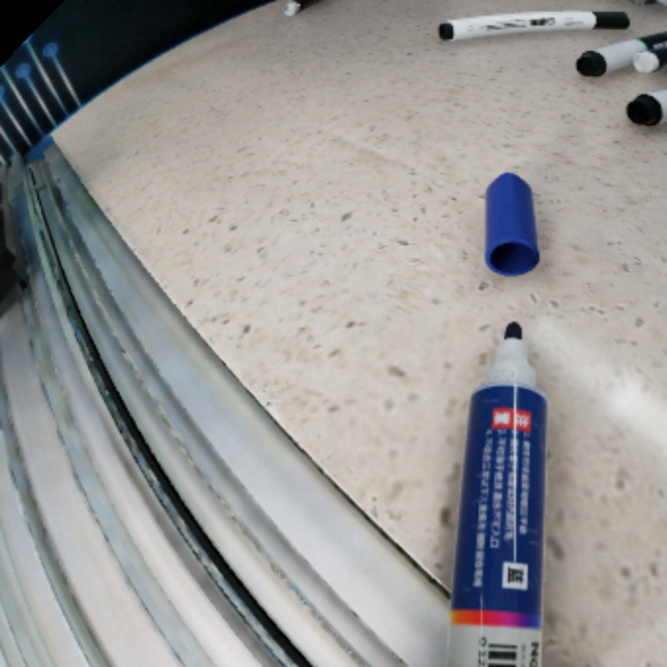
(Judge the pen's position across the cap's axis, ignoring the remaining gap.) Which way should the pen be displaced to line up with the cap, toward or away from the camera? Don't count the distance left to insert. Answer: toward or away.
toward
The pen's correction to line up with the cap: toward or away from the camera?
Toward
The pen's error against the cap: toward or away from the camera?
Away
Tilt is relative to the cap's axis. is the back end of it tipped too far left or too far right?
left
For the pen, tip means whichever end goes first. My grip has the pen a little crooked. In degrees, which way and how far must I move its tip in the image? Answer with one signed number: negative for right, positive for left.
6°
